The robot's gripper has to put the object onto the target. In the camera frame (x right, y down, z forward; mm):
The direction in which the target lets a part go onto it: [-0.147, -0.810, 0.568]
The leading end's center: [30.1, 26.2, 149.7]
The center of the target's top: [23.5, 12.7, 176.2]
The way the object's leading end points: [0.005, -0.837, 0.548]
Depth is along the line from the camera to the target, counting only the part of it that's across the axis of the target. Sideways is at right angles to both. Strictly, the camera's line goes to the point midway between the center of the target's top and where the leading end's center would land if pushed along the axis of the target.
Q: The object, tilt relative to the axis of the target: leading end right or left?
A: right
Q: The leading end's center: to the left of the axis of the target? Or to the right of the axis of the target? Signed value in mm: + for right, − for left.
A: 6
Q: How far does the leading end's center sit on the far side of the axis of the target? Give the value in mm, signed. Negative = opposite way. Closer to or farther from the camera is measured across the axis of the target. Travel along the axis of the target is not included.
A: -13
